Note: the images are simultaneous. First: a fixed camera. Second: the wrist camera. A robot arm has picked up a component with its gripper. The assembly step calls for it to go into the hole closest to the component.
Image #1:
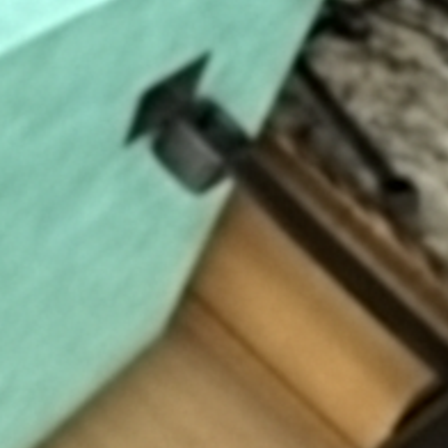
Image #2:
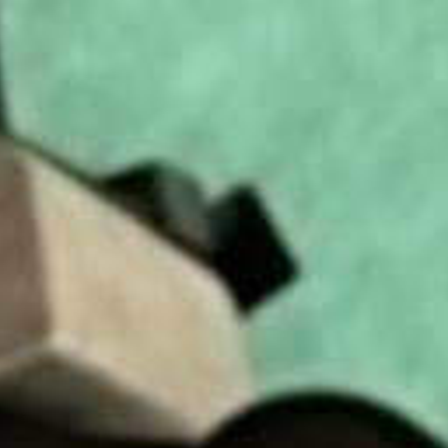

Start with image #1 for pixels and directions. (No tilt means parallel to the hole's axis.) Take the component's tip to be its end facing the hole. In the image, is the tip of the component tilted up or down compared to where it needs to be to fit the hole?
up

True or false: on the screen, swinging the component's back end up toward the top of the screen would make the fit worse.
False

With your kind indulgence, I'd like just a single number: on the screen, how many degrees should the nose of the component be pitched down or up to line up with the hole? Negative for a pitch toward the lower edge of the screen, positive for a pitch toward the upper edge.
-3°

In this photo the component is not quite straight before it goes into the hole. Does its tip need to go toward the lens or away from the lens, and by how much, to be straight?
Away from the lens, 2°

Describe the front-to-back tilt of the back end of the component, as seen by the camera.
Leaning away from the camera

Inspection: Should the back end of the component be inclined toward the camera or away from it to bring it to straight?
The back end should be inclined 2° toward the camera.

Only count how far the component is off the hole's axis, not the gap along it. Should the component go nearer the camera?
Yes

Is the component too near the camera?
No

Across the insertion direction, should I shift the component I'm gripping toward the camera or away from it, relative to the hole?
I should shift it toward the camera.

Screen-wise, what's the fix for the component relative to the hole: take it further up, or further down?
Take it further up on the screen.

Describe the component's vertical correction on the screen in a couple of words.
Move it up

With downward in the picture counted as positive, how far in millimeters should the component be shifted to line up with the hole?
-1.0 mm
